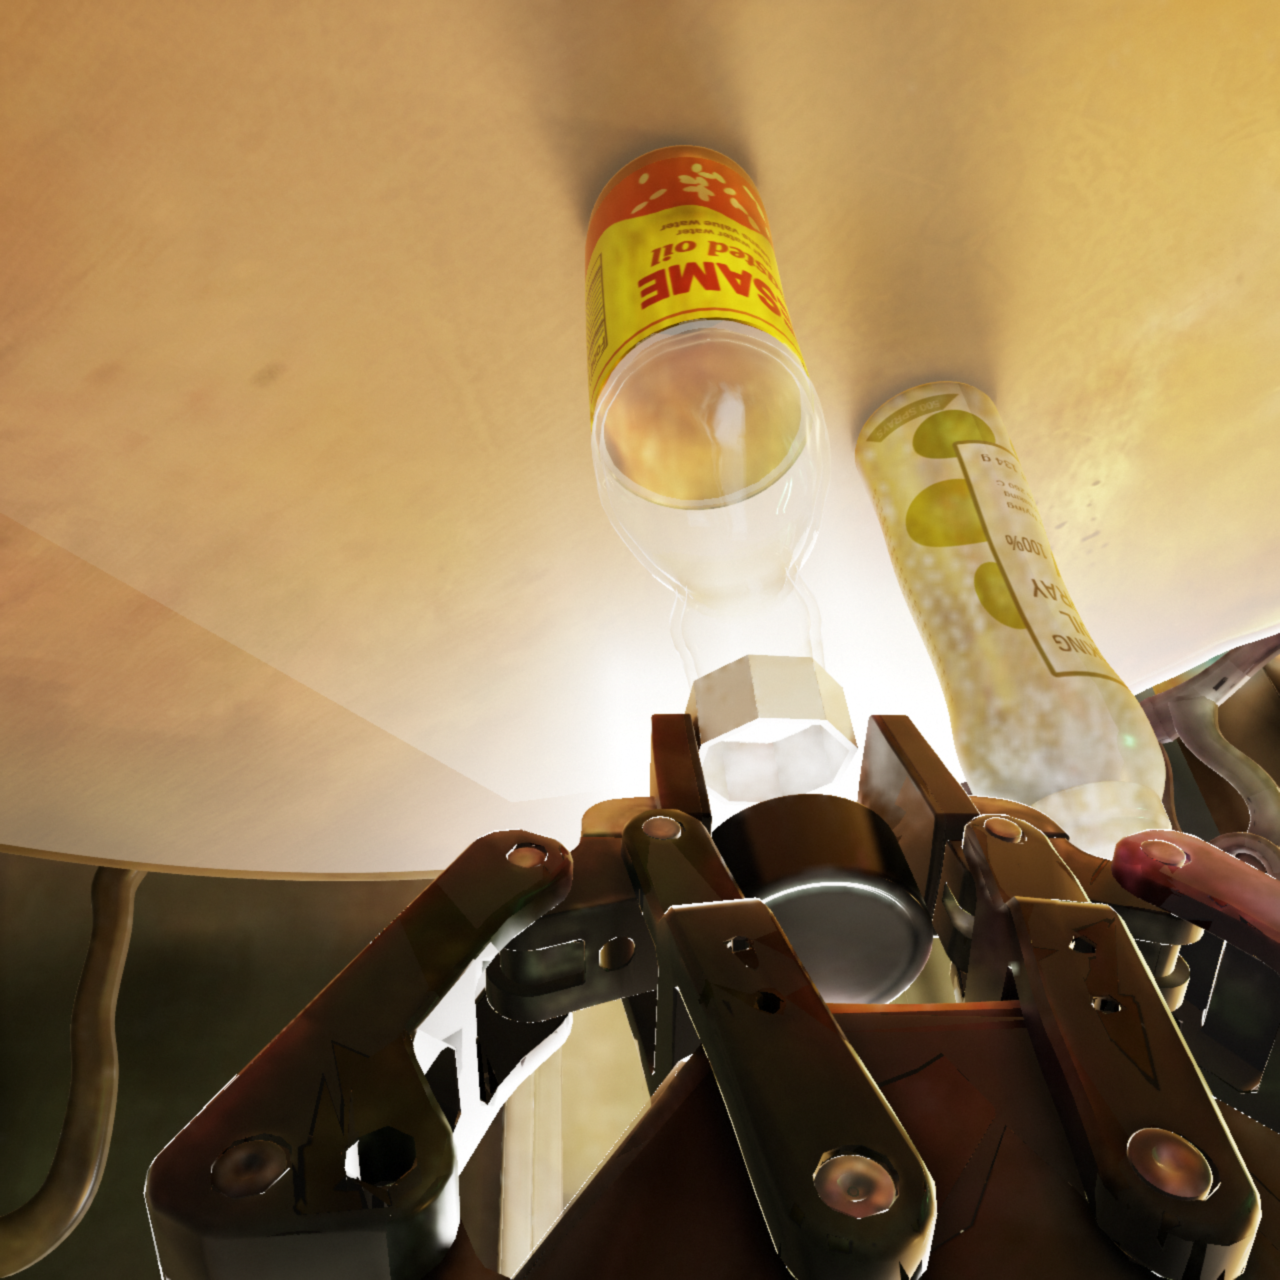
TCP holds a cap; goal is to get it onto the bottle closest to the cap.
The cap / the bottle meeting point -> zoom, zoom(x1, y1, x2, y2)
zoom(570, 590, 1010, 1030)
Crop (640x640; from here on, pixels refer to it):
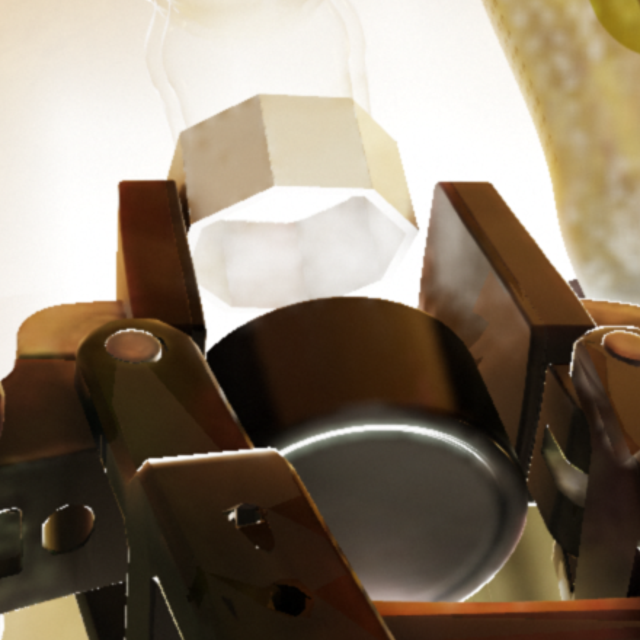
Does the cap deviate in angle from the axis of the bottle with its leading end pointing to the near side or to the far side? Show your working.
If it were straight, the cap would be seen about 65° from end-on
It's seen about 48° from end-on
Its rear end leans 65 - 48 = 17° to the near side, so its leading end points to the far side
Final answer: far side
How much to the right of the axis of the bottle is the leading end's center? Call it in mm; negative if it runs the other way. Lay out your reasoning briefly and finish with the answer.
Leading end at (325, 411), bottle at (295, 254)
Gap along the axis ≈ 20.8 mm
Pushed straight on, it lands at (296, 254)
Its miss has a component of 1.5 px right
Scale that way ≈ 8.22 px/mm
Offset = 1.5 / 8.22 = 0.2 mm
Final answer: 0.2
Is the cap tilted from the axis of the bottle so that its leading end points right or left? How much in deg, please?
left, 3 degrees
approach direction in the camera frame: [-0.06, -0.76, 0.65]
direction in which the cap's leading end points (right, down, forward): [-0.05, -0.53, 0.85]
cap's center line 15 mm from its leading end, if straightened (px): (348, 542)
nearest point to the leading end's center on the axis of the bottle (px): (323, 411)
